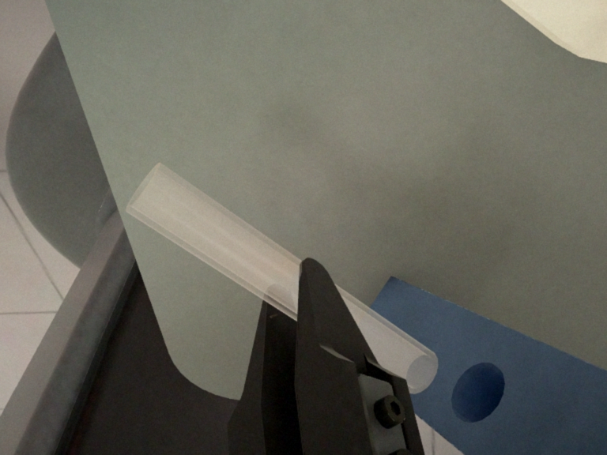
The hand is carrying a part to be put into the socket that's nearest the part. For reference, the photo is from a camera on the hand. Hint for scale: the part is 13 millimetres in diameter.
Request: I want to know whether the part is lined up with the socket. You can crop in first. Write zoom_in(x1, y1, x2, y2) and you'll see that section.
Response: zoom_in(310, 225, 540, 455)
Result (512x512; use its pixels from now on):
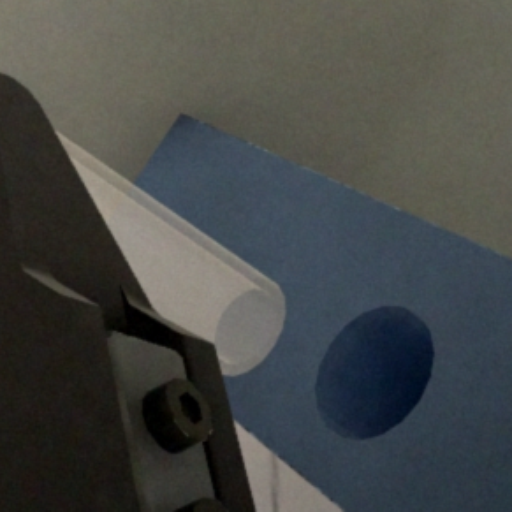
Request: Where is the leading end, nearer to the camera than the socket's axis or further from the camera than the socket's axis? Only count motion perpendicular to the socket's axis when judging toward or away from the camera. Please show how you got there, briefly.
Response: Leading end at [244, 326], socket at [372, 371]
Gap along the axis ≈ 15.0 mm
Pushed straight in, it lands at [325, 382]
Its miss has a component of 32.9 px further from the camera
Scale that way ≈ 5.8 px/mm
Offset = 32.9 / 5.8 = 5.7 mm
Final answer: Further
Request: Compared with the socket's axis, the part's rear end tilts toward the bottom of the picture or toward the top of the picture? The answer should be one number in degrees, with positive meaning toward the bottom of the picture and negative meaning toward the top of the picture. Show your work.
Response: Leading end at [244, 326]
10 mm back along its center line: [187, 287]
If it were straight, that would be at [187, 286]
The difference has a component of 1.4 px toward the bottom of the picture
At about 8.42 px/mm, that's 1.4 / 8.42 = 0.2 mm
Its rear end leans asin(0.2 / 10) = 1° that way, so its leading end points toward the top of the picture
Final answer: +1
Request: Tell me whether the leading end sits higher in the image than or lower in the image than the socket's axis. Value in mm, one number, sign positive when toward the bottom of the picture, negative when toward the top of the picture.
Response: +4.5
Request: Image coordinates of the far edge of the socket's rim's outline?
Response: [330, 342]
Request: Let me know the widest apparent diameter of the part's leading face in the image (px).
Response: 107
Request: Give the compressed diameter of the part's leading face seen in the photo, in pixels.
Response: 67
